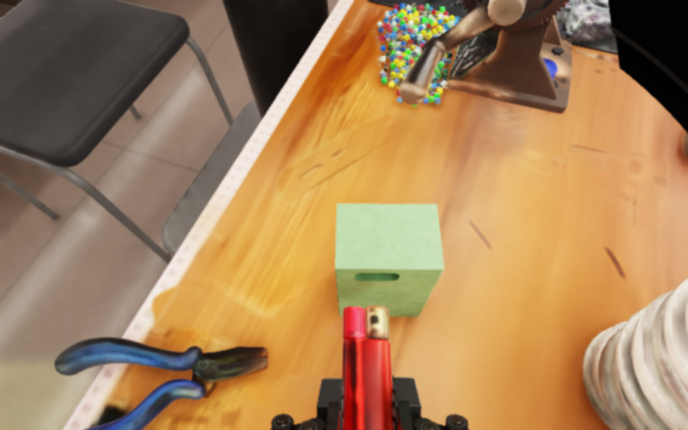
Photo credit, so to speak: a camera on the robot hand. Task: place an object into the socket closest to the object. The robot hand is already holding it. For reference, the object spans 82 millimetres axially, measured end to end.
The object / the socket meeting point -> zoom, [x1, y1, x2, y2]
[260, 170, 520, 430]
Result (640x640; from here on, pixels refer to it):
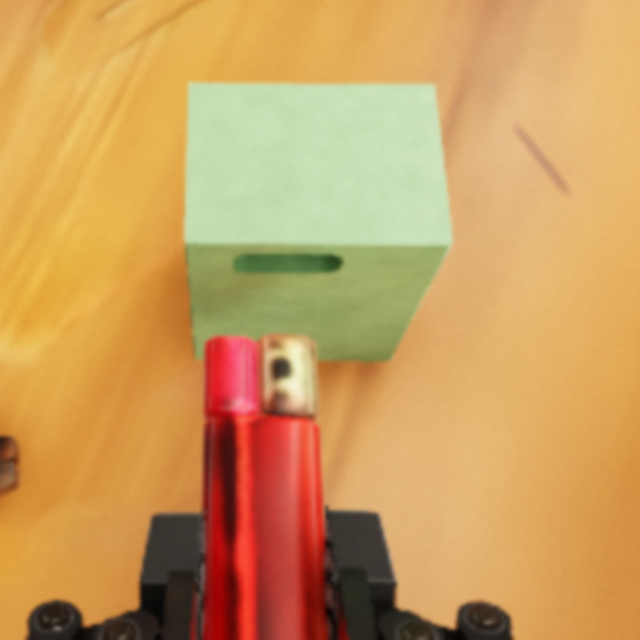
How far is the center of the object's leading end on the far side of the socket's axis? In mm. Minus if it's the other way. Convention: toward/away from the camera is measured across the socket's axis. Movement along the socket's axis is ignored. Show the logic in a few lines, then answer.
Leading end at [259, 339], socket at [287, 264]
Gap along the axis ≈ 16.0 mm
Pushed straight in, it lands at [258, 261]
Its miss has a component of 3.2 px closer to the camera
Scale that way ≈ 1.81 px/mm
Offset = 3.2 / 1.81 = 1.8 mm
Final answer: -1.8
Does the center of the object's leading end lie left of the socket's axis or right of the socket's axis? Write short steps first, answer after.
Leading end at [259, 339], socket at [287, 264]
Gap along the axis ≈ 16.0 mm
Pushed straight in, it lands at [258, 261]
Its miss has a component of 28.7 px left
Scale that way ≈ 5.0 px/mm
Offset = 28.7 / 5.0 = 5.7 mm
Final answer: left
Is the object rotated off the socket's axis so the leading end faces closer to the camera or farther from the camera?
farther
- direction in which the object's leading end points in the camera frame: [0.02, -0.82, 0.58]
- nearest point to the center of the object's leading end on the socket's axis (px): [289, 342]
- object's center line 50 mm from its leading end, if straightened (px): [263, 633]
